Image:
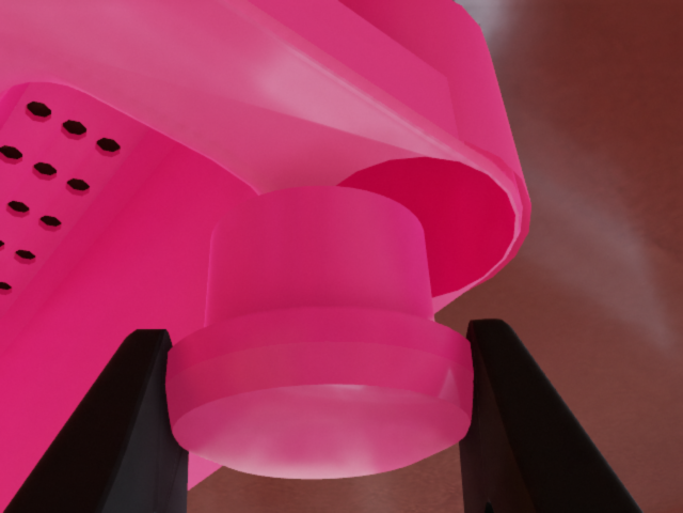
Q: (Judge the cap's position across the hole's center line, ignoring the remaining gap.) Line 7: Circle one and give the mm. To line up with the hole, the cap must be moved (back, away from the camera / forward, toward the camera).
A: Back, away from the camera, 7.2 mm

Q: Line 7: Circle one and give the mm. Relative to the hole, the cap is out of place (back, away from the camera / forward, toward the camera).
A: Forward, toward the camera, 7.2 mm

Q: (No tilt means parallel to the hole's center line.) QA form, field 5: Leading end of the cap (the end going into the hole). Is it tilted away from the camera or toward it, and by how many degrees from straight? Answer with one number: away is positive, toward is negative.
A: -12.9°

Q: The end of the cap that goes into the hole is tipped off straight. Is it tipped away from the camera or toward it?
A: toward

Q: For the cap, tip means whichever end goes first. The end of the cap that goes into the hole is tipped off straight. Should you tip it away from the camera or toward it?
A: away

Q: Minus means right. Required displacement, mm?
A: -10.3 mm

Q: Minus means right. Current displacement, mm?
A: 10.3 mm
